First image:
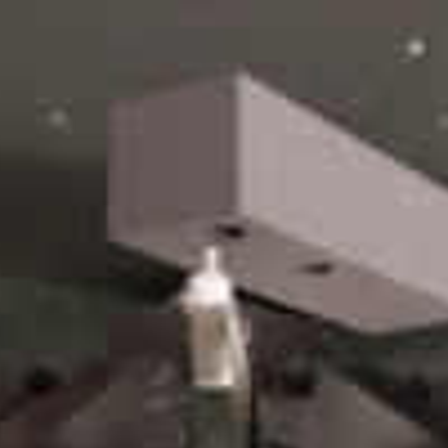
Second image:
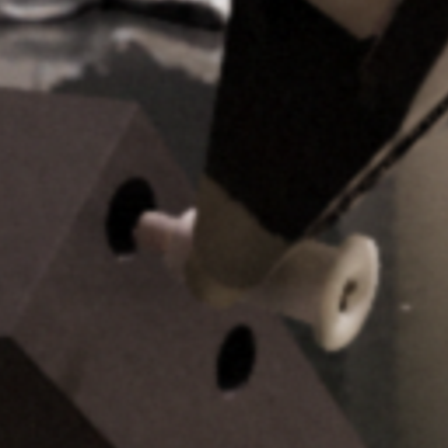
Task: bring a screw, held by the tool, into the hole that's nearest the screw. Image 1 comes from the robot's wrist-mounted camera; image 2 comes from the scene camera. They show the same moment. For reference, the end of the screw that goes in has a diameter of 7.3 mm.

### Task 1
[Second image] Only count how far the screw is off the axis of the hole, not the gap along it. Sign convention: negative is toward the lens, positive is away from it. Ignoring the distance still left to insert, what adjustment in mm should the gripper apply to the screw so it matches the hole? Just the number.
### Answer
2
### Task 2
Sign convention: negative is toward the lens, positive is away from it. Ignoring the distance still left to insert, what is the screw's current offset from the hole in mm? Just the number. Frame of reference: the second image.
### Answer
-2
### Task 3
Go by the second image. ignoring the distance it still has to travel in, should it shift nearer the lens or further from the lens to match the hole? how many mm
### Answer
further from the lens, 2 mm
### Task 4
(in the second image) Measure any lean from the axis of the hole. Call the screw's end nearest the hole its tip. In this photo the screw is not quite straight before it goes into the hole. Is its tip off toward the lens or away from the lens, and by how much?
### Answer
Toward the lens, 3.8°
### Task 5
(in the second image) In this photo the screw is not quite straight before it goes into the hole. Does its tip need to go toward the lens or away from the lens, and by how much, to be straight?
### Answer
Away from the lens, 3.8°
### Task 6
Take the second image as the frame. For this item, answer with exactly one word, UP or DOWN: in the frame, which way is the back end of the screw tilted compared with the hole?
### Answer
DOWN
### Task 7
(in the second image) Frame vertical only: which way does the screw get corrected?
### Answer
Toward the top
